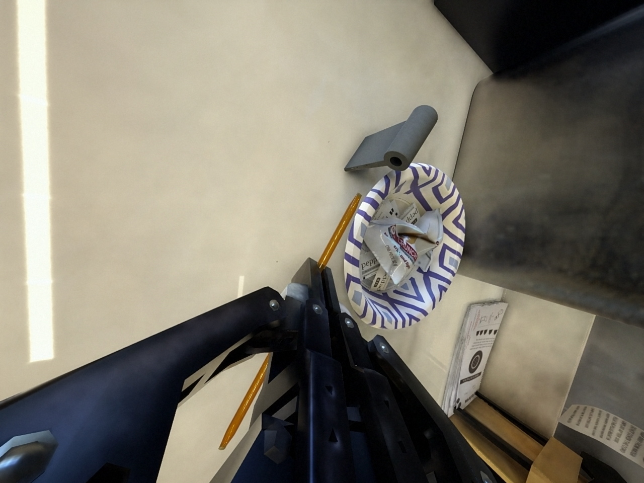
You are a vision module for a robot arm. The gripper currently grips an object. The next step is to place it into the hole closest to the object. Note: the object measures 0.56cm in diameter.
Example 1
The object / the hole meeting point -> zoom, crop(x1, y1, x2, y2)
crop(320, 130, 430, 240)
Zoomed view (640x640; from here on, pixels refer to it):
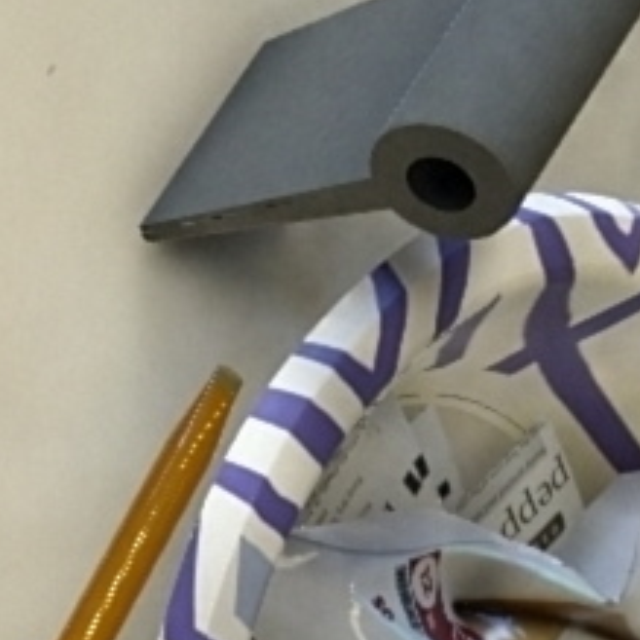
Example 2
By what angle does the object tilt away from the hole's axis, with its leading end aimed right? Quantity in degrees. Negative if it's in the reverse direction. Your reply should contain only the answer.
-4
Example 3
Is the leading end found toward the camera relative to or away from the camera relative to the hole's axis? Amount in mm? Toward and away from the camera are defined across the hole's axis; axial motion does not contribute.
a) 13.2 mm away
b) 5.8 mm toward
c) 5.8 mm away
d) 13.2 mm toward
c
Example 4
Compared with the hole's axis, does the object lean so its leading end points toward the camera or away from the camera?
toward
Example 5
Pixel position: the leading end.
(231, 373)
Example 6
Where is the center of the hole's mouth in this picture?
(440, 185)
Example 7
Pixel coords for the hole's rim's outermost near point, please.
(455, 163)
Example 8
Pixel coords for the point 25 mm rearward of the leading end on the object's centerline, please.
(122, 572)
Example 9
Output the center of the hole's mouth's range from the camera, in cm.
13.4 cm
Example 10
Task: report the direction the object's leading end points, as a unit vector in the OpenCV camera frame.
[0.48, -0.87, 0.07]
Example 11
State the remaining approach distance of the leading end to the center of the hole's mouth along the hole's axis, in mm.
27.4 mm
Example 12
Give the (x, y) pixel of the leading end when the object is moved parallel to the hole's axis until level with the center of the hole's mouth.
(358, 177)
